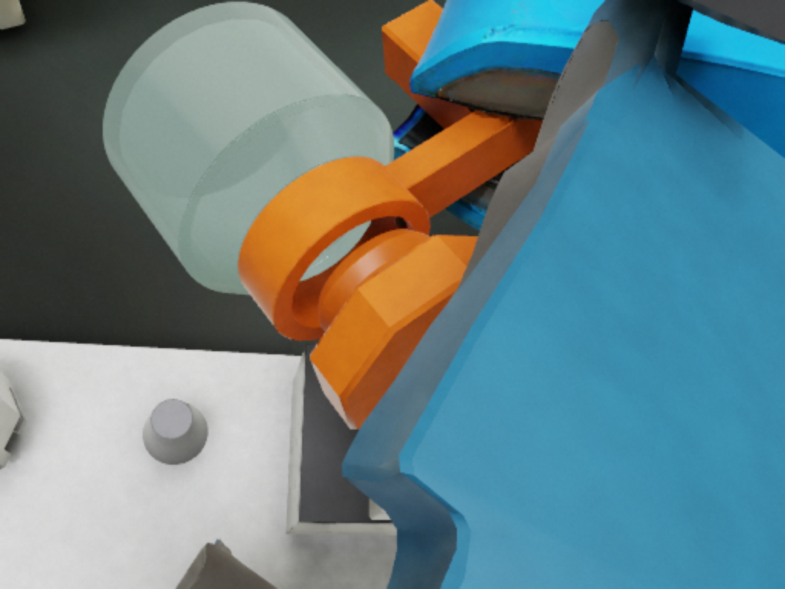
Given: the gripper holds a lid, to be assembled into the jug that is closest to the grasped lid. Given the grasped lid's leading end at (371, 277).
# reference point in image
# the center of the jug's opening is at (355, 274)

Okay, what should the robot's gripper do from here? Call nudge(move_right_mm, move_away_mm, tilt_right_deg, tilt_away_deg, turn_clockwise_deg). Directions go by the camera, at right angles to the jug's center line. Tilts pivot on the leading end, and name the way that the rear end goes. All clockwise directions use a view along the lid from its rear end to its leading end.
nudge(-2.1, -4.7, 0, 0, 0)
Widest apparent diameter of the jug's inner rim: 150 px
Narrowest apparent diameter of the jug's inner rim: 71 px
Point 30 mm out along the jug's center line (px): (444, 378)
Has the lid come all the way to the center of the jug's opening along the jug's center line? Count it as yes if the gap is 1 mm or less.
Yes
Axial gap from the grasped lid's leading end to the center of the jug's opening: 0.6 mm
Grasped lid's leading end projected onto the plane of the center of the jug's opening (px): (369, 275)
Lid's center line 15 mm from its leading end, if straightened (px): (413, 326)
